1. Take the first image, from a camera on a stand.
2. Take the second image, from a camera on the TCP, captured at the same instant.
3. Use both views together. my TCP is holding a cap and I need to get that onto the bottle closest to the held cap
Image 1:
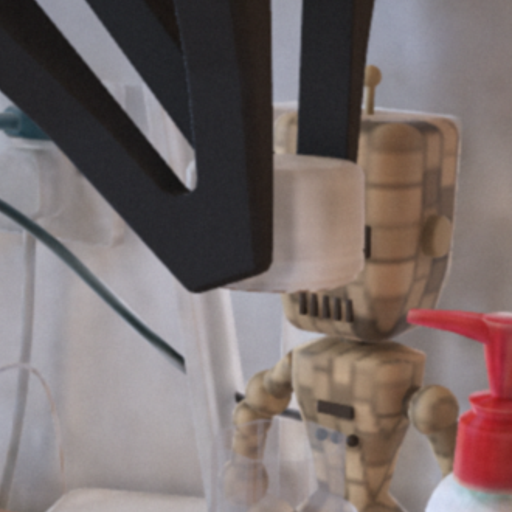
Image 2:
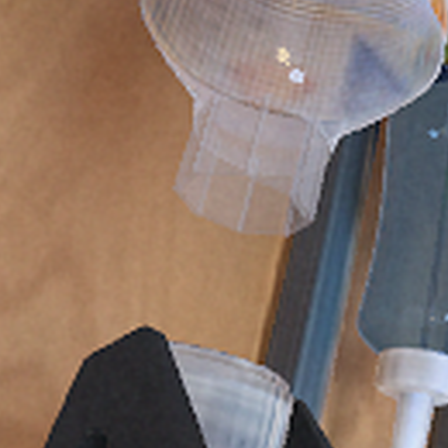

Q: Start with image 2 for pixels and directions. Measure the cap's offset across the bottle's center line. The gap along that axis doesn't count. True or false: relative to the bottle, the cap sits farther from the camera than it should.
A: False
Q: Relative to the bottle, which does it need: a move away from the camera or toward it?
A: away
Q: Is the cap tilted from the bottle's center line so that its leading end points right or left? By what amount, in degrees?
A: Left, 1°
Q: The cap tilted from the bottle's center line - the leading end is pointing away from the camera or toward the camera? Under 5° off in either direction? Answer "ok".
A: ok
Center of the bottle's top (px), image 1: (280, 440)
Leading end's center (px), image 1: (275, 277)
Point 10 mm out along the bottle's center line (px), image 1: (282, 384)
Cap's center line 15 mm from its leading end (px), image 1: (276, 187)
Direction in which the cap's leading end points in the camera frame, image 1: [-0.04, 0.97, 0.23]
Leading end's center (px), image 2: (202, 366)
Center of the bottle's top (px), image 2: (242, 205)
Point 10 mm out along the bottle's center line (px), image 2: (228, 259)
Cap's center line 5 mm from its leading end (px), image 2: (195, 397)
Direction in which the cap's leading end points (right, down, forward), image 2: [0.22, -0.90, 0.38]
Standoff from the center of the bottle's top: 28.5 mm
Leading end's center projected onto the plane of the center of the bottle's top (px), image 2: (245, 202)
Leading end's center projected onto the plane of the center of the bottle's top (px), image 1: (271, 440)
